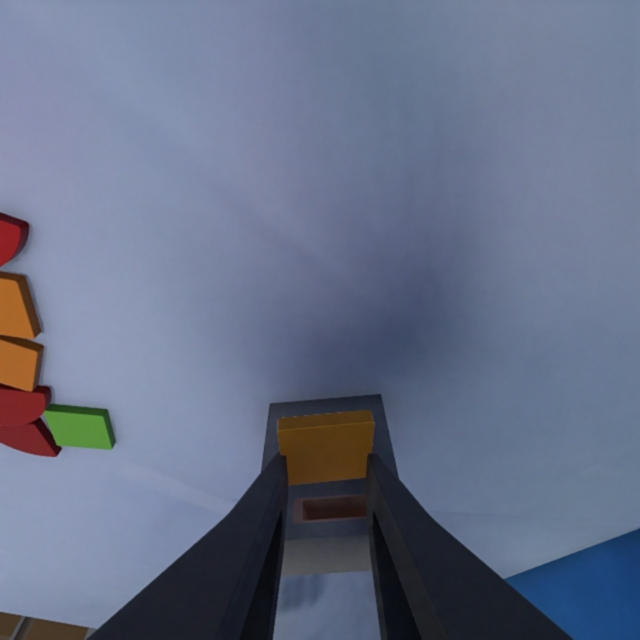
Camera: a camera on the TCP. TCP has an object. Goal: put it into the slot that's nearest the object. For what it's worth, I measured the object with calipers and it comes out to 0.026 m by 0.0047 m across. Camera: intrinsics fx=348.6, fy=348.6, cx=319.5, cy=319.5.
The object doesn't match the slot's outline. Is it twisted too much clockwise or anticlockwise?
anticlockwise
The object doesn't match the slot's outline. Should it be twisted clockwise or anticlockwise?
clockwise
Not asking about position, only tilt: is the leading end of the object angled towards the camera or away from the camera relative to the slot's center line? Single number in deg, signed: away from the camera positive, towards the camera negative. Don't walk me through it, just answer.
0
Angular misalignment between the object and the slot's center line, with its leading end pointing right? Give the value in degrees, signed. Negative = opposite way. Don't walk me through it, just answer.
-5
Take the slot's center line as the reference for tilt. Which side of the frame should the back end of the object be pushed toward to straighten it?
Left
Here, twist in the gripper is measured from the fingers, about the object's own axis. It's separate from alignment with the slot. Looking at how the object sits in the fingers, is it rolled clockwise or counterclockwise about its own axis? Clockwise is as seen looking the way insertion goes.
Counterclockwise
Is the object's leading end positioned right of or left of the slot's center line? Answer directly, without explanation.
Left
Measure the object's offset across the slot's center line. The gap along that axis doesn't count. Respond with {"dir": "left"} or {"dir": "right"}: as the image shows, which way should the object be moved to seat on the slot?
{"dir": "right"}
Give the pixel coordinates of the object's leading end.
(326, 474)
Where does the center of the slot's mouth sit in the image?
(343, 507)
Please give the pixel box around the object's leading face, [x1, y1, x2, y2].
[284, 463, 369, 486]
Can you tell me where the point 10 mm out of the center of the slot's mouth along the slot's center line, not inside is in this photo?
(341, 492)
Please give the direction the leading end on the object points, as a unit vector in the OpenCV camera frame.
[0.02, 0.82, 0.57]
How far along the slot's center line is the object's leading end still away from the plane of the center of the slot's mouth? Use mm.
21 mm
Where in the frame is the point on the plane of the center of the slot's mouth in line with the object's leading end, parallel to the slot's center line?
(332, 509)
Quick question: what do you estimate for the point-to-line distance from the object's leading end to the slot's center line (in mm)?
4 mm
